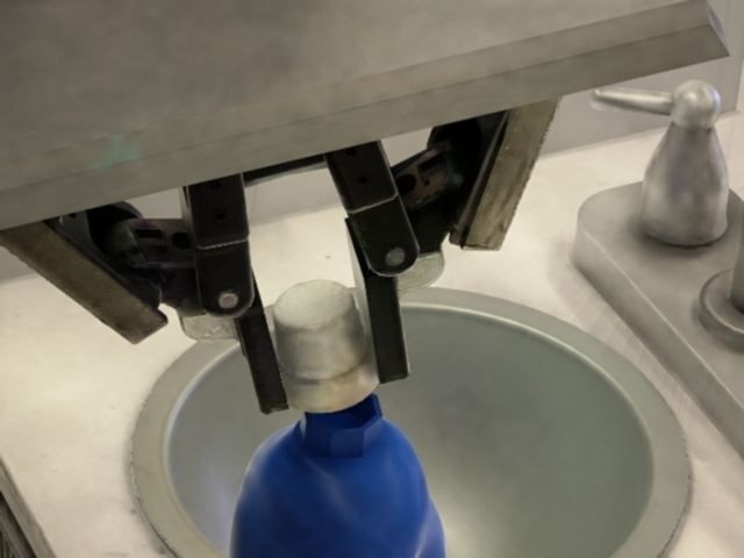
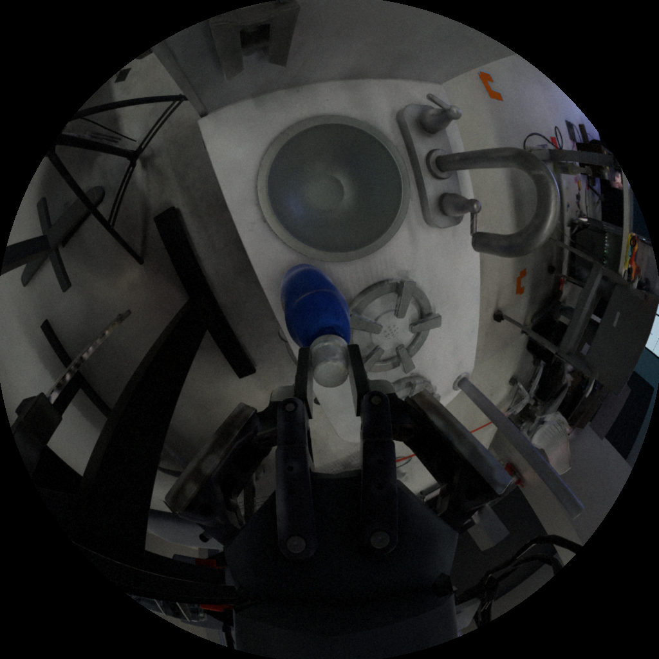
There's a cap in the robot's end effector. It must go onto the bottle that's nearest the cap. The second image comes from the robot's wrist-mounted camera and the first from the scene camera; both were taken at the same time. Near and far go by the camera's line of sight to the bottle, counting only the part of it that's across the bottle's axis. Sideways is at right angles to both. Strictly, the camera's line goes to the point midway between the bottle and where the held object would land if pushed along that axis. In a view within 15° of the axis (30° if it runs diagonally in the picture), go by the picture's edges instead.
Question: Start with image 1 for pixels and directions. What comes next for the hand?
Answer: Swing the cap's rear end 11° right, pivoting on its leading end. Shift the cap 3.2 mm right. Then guide it straight on.
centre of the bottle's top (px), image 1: (341, 407)
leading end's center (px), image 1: (329, 380)
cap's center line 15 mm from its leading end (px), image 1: (319, 331)
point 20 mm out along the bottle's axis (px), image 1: (344, 341)
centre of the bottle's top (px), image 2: (330, 344)
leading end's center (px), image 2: (329, 351)
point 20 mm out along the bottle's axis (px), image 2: (339, 362)
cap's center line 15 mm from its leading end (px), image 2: (330, 365)
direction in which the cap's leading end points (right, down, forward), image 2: [-0.05, -0.47, 0.88]
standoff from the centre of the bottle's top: 8.1 mm
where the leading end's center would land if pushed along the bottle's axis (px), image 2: (326, 344)
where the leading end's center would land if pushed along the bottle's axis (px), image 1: (328, 407)
